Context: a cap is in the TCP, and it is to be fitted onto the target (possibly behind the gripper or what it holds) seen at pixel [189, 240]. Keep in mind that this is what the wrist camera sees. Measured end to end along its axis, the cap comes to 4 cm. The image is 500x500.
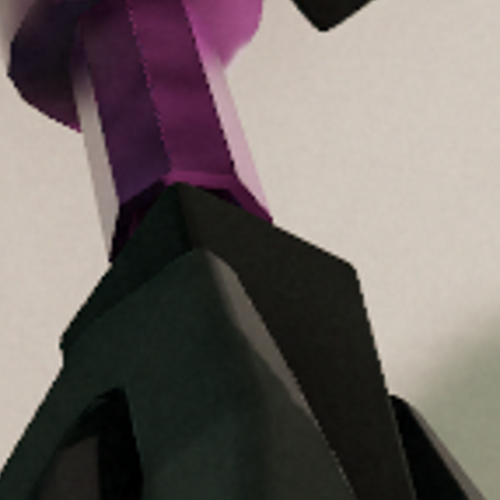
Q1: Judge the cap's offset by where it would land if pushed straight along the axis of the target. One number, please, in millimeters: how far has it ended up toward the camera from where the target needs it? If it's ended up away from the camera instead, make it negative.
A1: -1.5 mm

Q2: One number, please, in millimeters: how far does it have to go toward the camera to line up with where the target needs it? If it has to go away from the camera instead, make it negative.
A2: +1.5 mm
